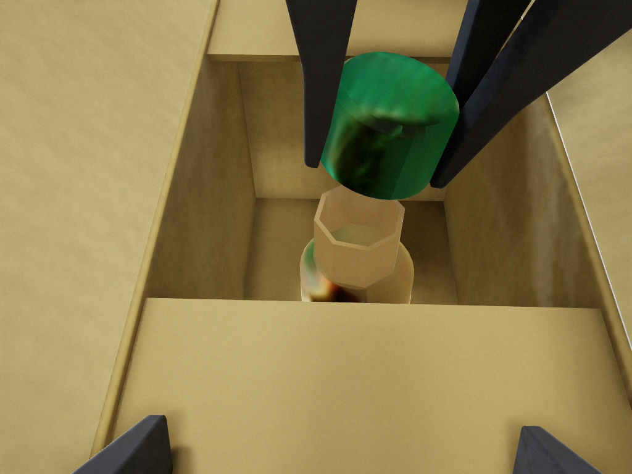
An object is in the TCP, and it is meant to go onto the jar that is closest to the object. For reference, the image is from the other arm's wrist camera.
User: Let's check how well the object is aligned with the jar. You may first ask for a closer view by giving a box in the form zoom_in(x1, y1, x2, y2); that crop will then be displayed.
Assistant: zoom_in(190, 40, 490, 340)
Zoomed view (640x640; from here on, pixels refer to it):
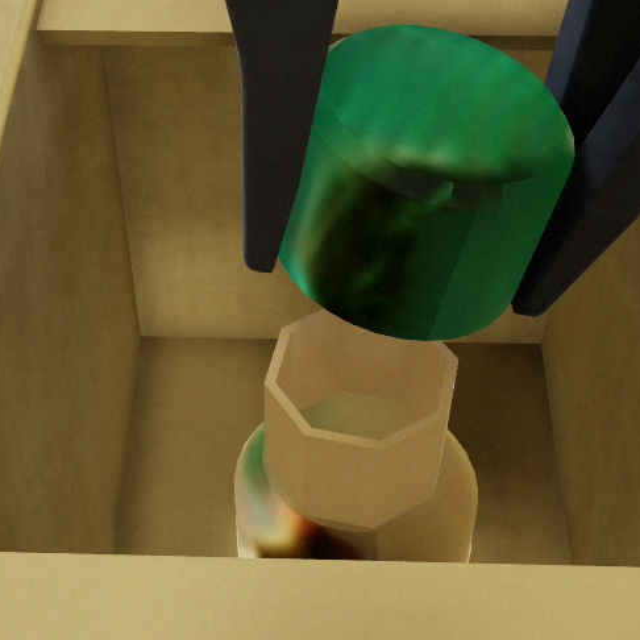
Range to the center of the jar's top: 17.2 cm
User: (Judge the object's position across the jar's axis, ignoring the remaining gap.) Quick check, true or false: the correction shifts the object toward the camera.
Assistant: True
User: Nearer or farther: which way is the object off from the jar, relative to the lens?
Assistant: Farther
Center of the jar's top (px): (361, 370)
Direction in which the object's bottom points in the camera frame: [-0.18, 0.61, 0.77]
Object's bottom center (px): (395, 247)
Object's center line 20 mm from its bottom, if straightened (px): (407, 119)
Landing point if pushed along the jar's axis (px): (385, 347)
